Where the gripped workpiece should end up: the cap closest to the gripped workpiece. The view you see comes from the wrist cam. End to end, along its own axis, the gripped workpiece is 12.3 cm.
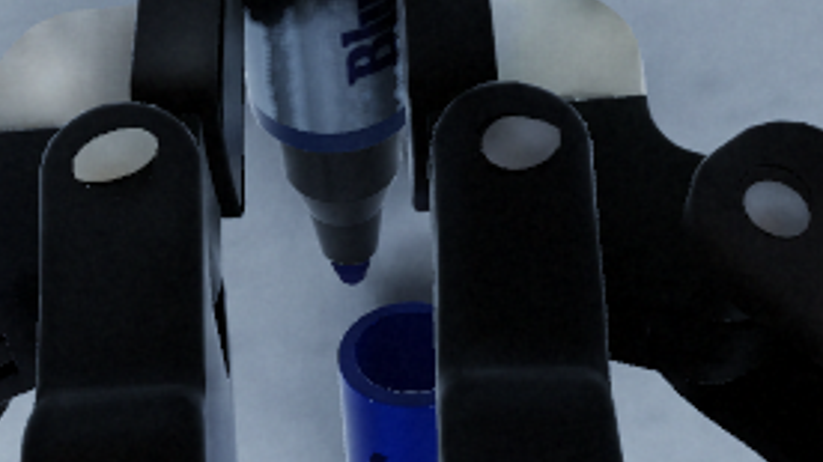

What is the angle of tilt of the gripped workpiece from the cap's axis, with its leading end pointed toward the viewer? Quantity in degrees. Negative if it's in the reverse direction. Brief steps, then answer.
If it were straight, the gripped workpiece would be seen about 47° from end-on
It's seen about 40° from end-on
Its back end leans 47 - 40 = 7° toward the viewer, so its leading end points away from the viewer
Answer: -7
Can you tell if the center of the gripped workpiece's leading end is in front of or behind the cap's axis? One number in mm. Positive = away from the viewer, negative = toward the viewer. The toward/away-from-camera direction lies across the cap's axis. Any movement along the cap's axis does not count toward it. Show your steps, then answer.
Leading end at [352, 282], cap at [411, 351]
Gap along the axis ≈ 9.3 mm
Pushed straight in, it lands at [356, 338]
Its miss has a component of 14.9 px away from the viewer
Scale that way ≈ 5.92 px/mm
Offset = 14.9 / 5.92 = 2.5 mm
Answer: 2.5
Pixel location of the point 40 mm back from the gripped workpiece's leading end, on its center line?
[330, 28]
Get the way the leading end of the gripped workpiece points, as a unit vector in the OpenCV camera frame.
[0.06, 0.72, 0.69]
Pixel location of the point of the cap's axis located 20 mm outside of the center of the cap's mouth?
[407, 224]
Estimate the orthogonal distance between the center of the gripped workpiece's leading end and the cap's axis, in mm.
7.1 mm
